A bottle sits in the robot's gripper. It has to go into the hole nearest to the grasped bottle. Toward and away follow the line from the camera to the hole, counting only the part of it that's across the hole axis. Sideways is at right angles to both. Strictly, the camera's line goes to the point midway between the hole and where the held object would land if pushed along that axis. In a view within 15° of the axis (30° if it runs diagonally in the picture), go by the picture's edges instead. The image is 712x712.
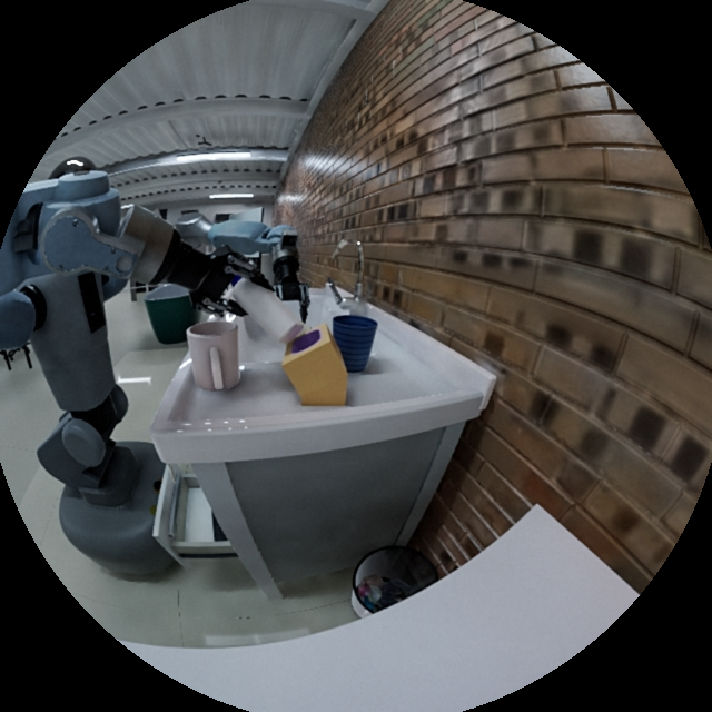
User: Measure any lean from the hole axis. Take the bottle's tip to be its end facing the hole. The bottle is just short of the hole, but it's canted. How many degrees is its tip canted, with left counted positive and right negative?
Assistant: -16°
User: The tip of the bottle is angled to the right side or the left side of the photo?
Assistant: It is angled to the right side.
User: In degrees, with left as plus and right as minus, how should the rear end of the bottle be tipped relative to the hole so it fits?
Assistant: -16°
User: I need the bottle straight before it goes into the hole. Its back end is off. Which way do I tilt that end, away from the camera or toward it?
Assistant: Toward the camera.
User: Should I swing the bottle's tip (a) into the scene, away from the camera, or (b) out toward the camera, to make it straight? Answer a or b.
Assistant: a
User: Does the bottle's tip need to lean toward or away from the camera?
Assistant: It needs to lean away from the camera.
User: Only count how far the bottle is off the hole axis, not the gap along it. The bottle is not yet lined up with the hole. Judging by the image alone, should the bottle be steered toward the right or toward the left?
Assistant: Toward the right
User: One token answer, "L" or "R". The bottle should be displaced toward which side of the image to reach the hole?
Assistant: R
